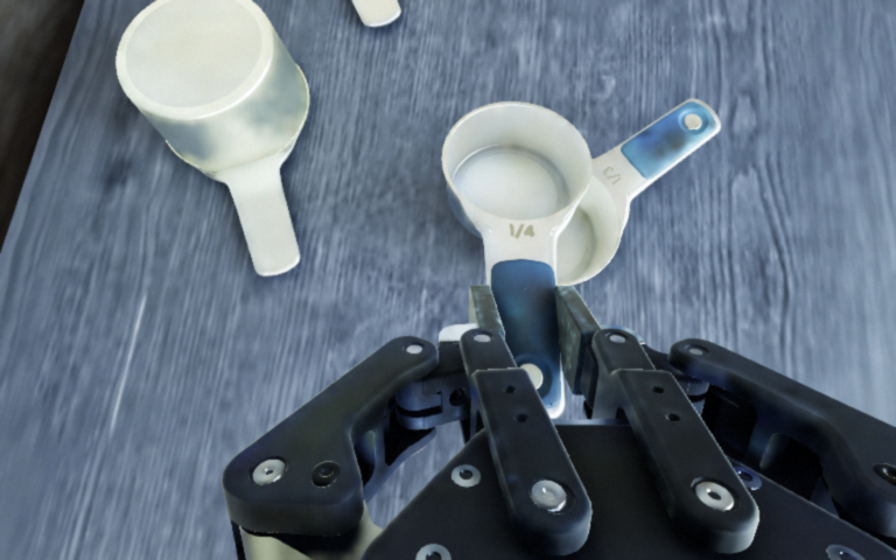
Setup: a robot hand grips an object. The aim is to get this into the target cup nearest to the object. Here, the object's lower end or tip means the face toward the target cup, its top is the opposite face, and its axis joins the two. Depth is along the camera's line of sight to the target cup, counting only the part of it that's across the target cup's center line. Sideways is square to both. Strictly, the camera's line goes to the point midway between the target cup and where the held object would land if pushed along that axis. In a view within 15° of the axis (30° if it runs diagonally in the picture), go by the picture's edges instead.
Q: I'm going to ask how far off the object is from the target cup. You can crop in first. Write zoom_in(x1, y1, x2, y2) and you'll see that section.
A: zoom_in(240, 0, 680, 440)
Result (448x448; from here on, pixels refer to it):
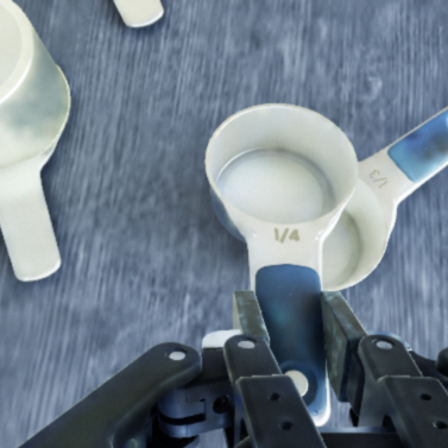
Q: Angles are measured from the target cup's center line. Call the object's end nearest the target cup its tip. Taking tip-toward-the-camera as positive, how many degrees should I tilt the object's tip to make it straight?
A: -10.3 degrees
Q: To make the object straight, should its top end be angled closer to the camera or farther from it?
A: It should be angled closer to the camera.
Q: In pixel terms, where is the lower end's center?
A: [273, 197]
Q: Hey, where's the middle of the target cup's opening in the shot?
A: [319, 224]
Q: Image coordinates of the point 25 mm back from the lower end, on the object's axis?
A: [282, 161]
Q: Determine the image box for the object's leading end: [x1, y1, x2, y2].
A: [211, 148, 334, 252]
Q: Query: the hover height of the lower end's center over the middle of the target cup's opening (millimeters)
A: 18.4 mm
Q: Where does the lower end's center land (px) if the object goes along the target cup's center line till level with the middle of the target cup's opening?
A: [268, 213]
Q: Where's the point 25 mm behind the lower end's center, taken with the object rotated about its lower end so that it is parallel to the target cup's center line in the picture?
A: [280, 171]
